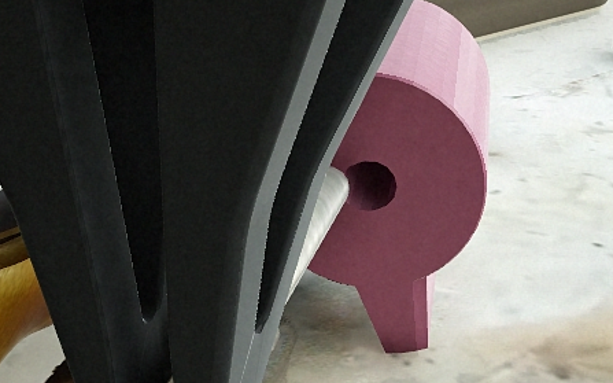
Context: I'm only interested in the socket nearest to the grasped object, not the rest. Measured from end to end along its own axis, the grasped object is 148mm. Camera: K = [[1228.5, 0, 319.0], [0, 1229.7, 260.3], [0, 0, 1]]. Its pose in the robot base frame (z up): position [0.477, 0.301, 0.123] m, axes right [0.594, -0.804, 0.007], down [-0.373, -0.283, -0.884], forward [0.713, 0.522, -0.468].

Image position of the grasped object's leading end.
(329, 184)
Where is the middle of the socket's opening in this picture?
(368, 186)
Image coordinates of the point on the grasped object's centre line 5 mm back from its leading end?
(322, 194)
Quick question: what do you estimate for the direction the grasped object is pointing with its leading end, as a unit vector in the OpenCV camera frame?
[0.25, -0.40, 0.88]
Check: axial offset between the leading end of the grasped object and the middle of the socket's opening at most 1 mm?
Yes
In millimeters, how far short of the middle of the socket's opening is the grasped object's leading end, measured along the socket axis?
0.6 mm
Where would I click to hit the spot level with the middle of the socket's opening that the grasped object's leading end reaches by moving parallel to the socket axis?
(330, 182)
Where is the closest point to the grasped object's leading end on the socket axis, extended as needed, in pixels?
(367, 187)
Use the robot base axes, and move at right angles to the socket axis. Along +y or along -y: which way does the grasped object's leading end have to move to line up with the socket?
-y
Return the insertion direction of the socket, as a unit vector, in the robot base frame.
[0.88, 0.48, 0.00]
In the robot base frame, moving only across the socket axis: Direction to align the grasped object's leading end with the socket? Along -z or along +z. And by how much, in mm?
0.2 mm -z
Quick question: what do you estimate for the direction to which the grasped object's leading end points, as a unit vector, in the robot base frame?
[0.93, 0.37, -0.06]
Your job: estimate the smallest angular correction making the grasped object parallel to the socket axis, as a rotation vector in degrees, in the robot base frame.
[2, -3, 7]
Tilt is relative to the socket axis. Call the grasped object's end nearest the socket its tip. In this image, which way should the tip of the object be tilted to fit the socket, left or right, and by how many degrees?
Left, 7 degrees
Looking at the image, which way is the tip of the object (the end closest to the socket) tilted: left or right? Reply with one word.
right
